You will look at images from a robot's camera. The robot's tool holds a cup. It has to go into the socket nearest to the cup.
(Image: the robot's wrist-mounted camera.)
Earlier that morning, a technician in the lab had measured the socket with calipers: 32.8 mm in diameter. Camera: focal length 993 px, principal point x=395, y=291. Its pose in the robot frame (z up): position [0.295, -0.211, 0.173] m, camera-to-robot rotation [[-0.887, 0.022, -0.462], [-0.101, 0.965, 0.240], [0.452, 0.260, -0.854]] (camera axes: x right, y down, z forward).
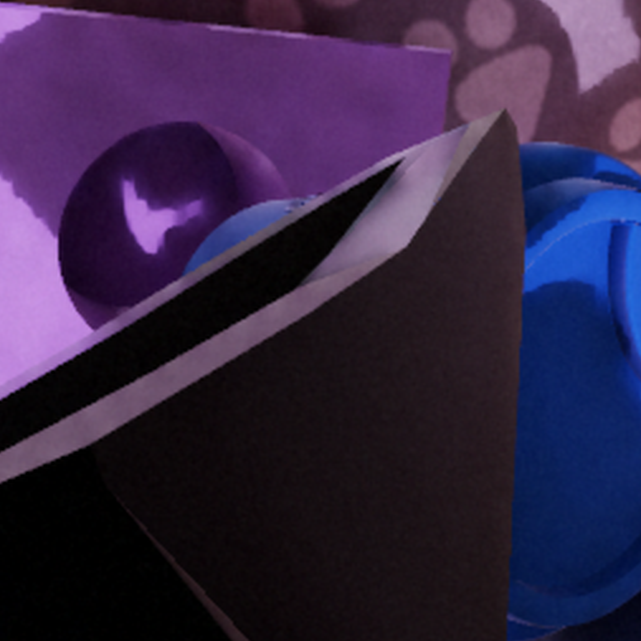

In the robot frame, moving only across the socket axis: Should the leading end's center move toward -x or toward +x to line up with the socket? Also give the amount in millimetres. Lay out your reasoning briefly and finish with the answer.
Move to the right ≈ -1.1 mm, along [-0.99, -0.11, 0.00]
Move toward the bottom of the picture ≈ -1.7 mm, along [-0.11, 0.99, 0.00]
x: -1.1 × -0.99 + -1.7 × -0.11 = 1.3 mm
Final answer: +x, 1.3 mm

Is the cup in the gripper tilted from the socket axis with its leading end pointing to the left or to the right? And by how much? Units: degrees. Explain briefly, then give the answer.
Leading end at x=278, y=325
30 mm back along its center line: x=469, y=374
If it were straight, that would be at x=407, y=432
The difference has a component of 68.7 px to the right
At about 10.78 px/mm, that's 68.7 / 10.78 = 6.4 mm
Its rear end leans asin(6.4 / 30) = 12° that way, so its leading end points to the left
Final answer: left, 12°

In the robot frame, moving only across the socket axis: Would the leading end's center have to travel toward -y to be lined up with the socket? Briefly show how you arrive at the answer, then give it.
Move to the right ≈ -1.1 mm, along [-0.99, -0.11, 0.00]
Move toward the bottom of the picture ≈ -1.7 mm, along [-0.11, 0.99, 0.00]
y: -1.1 × -0.11 + -1.7 × 0.99 = -1.6 mm
Final answer: yes

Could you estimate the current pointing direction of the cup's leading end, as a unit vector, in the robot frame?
[0.20, 0.14, -0.97]

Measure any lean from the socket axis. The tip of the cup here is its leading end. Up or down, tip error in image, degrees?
Down 7°

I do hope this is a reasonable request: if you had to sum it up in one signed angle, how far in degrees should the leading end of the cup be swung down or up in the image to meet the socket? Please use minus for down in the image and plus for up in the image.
+7°

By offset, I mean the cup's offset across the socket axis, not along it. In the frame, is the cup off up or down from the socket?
down

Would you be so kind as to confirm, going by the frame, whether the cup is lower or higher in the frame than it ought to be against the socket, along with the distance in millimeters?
Lower, 1.7 mm

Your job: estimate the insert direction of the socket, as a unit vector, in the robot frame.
[0.00, 0.00, -1.00]

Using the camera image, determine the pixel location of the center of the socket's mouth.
x=185, y=244

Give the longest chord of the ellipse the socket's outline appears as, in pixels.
245 px

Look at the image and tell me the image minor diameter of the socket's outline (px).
232 px

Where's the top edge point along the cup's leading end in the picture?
x=265, y=200

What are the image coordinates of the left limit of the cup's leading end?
x=161, y=350

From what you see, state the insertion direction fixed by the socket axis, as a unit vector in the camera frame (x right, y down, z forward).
[-0.45, -0.26, 0.85]

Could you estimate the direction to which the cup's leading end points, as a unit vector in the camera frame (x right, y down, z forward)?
[-0.63, -0.11, 0.77]

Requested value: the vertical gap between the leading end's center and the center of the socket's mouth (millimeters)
32.5 mm

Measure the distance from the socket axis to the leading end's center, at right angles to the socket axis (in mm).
2.0 mm
